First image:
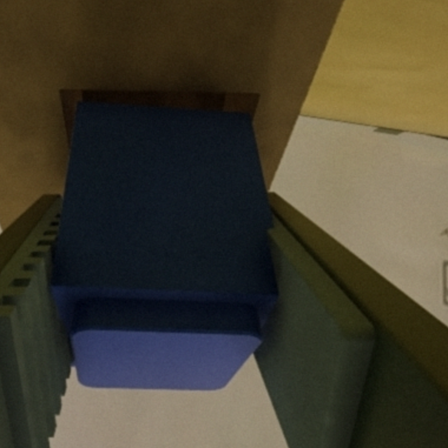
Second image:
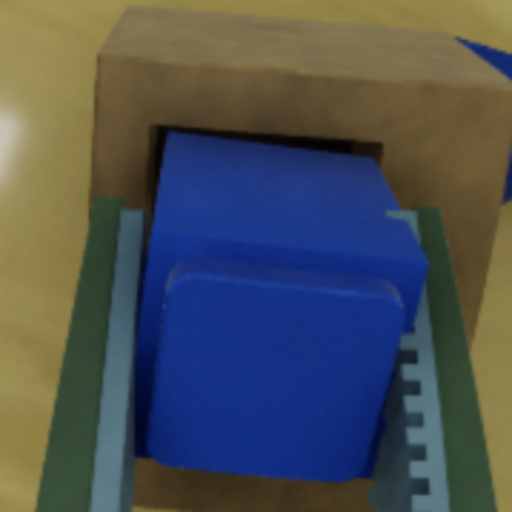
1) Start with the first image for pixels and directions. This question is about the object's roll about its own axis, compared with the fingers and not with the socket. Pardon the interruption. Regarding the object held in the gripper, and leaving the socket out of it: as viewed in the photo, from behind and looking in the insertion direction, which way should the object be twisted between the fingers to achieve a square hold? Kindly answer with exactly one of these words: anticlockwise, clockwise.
anticlockwise
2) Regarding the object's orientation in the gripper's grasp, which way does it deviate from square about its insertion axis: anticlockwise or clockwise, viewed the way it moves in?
Clockwise
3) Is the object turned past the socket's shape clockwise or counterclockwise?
clockwise
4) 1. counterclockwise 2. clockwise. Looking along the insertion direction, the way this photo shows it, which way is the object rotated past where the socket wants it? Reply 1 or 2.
2
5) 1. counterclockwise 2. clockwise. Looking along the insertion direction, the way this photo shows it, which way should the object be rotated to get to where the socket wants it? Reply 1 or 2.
1
